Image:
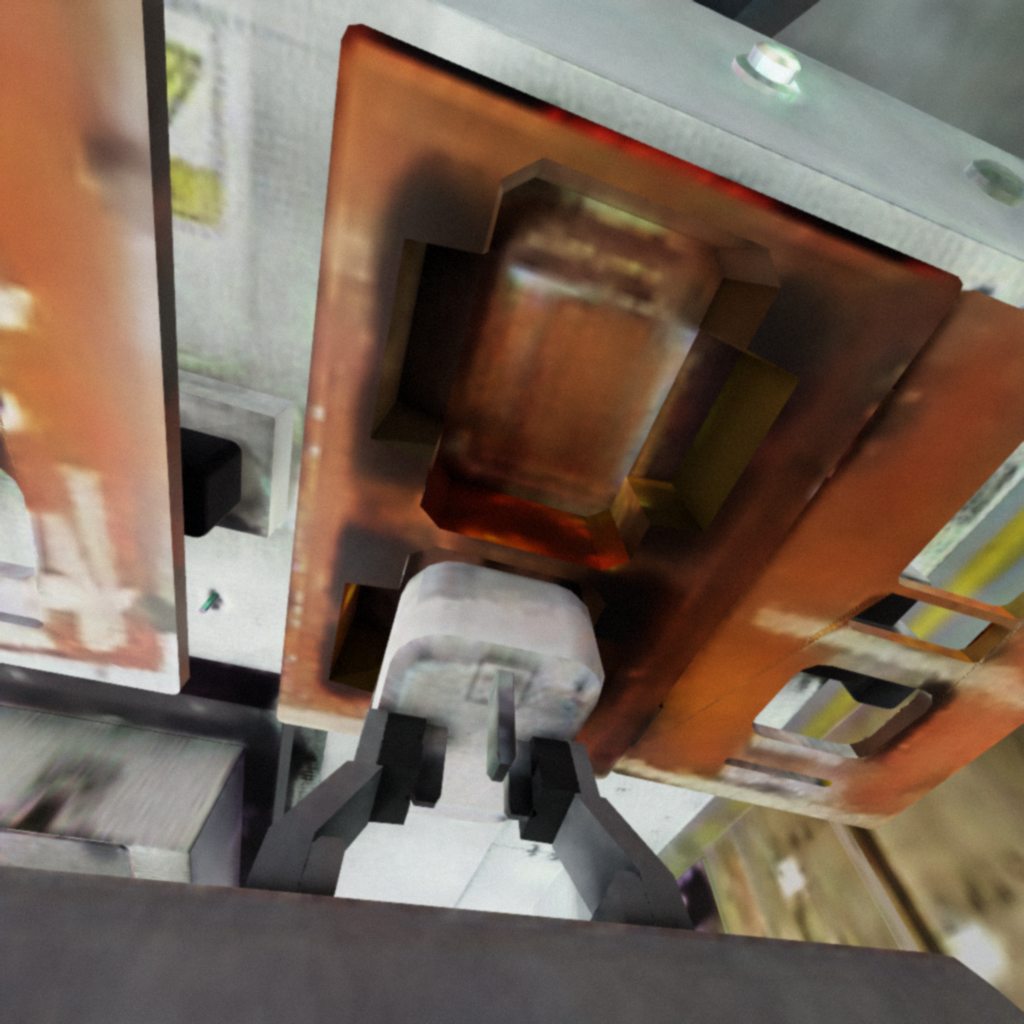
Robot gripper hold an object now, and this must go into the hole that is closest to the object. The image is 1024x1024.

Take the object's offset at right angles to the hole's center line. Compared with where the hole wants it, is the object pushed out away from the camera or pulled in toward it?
Pulled in
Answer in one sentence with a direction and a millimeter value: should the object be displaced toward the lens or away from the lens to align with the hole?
It should be displaced 3.4 mm away from the lens.
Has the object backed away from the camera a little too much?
No
